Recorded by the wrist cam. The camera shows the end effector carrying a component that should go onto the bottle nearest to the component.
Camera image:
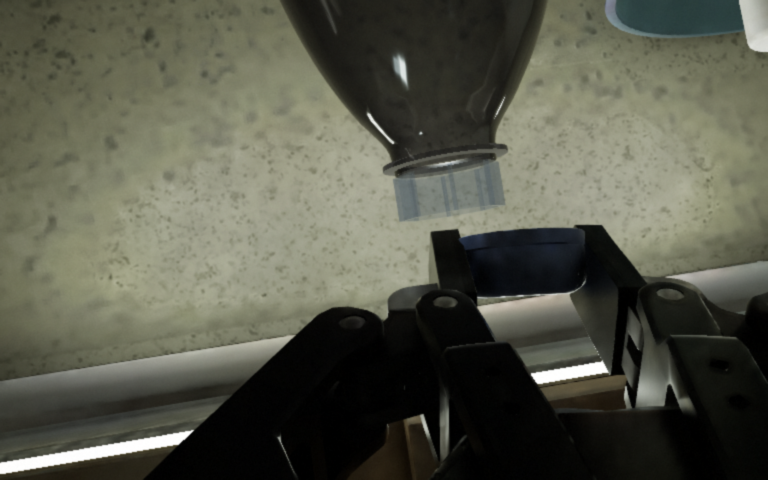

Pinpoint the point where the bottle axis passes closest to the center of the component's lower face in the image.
(457, 244)

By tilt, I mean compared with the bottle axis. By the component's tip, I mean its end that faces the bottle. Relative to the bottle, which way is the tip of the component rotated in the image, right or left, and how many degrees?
Right, 4 degrees

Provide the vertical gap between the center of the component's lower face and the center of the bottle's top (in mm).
7.9

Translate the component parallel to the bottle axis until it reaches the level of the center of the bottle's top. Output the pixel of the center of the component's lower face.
(513, 204)

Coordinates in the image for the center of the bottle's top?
(452, 214)

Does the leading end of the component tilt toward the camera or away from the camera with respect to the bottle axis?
Away

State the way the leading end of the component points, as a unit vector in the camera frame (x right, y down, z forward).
[-0.06, -0.99, 0.11]

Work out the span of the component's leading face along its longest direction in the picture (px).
129

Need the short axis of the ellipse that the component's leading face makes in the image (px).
13

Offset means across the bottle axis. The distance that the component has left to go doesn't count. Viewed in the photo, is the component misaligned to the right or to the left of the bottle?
Right

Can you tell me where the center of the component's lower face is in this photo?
(518, 235)

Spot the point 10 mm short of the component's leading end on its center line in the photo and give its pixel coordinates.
(521, 275)
